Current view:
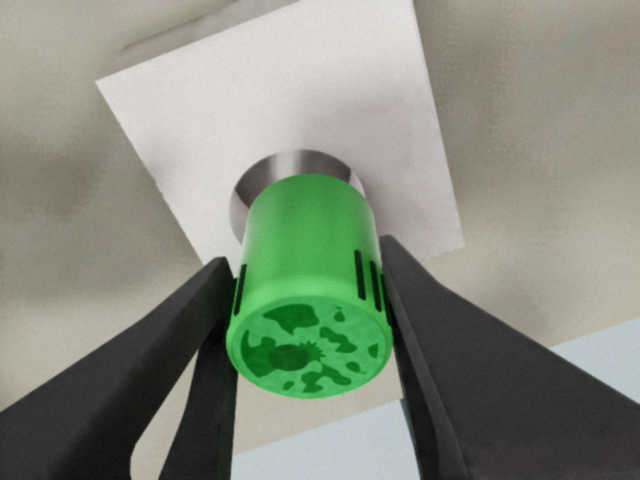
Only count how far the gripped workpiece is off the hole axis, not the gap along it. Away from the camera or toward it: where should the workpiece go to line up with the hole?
Toward it
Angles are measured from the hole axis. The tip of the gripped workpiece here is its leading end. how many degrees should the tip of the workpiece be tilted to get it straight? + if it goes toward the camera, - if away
-4°
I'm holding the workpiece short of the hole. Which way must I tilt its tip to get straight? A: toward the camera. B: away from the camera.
B
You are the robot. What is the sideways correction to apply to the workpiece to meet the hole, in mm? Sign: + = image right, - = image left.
-2.8 mm
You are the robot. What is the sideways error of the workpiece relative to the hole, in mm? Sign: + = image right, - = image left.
+2.8 mm
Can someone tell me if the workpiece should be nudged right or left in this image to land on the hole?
It should be nudged left.
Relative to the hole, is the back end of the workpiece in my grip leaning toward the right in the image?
No
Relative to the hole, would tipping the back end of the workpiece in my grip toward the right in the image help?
Yes
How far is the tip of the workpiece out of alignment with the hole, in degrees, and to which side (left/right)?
7 degrees, right
